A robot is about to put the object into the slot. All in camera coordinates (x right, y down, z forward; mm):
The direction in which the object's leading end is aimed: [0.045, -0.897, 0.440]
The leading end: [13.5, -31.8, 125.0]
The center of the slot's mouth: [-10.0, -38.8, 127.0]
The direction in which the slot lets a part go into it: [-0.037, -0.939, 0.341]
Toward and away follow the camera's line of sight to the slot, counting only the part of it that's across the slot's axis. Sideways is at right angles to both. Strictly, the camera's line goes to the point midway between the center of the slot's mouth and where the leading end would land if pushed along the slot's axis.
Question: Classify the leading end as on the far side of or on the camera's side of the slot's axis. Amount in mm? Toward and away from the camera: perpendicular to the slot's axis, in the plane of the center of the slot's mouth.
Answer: far side, 1.5 mm
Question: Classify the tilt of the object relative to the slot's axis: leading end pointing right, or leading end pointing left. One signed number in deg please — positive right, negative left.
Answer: 4.4
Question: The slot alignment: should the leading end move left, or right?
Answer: left
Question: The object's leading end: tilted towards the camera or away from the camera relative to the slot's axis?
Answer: away
